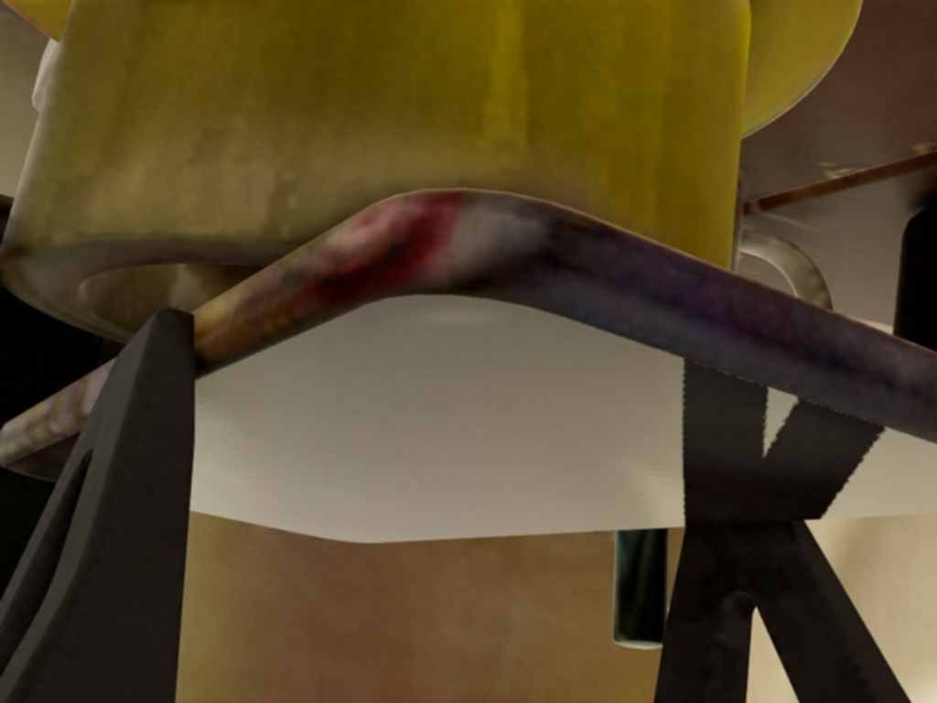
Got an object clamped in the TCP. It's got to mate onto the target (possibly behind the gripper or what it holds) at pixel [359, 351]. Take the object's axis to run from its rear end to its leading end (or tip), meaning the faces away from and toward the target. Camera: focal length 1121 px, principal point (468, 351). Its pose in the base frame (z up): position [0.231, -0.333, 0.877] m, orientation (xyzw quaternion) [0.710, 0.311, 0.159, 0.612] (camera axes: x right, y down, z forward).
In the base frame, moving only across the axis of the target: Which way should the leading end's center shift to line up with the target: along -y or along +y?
+y
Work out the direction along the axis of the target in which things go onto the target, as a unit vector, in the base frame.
[0.00, 0.00, -1.00]
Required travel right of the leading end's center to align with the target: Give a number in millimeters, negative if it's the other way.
-5.9
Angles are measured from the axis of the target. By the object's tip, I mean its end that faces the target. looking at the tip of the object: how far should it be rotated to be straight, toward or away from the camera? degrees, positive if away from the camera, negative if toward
-5°
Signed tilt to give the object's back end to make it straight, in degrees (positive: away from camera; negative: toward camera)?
+5°
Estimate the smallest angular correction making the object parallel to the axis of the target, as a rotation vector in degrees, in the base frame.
[4, 3, 0]
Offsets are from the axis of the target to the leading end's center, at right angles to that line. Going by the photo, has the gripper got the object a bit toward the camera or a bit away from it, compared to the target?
A bit away from the camera, 5.7 mm.
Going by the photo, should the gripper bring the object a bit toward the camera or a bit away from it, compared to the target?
A bit toward the camera, 5.7 mm.
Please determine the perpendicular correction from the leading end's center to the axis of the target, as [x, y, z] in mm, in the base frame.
[-8.0, 1.5, 0.0]
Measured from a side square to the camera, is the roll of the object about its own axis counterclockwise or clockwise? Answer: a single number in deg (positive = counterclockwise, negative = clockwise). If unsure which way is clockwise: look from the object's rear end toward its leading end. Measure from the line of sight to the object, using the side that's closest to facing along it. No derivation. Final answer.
-27
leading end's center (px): (390, 424)
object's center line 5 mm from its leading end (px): (384, 459)
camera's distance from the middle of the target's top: 15.2 cm
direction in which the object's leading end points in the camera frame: [0.14, -0.95, 0.29]
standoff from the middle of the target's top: 8.3 mm
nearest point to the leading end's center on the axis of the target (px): (349, 412)
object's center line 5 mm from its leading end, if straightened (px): (384, 460)
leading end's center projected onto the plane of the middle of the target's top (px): (400, 366)
